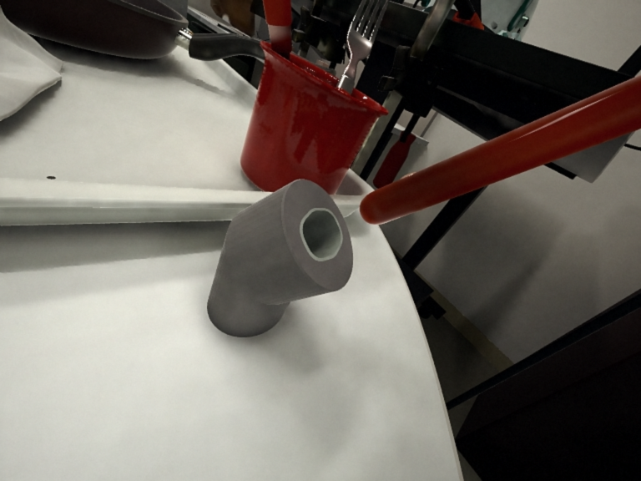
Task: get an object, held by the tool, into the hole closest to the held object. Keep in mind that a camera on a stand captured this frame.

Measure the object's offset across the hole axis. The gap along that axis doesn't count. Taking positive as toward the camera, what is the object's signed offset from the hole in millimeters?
-2.0 mm

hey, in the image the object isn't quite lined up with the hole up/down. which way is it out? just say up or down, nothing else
up

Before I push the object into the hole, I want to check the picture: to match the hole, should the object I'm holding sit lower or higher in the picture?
lower
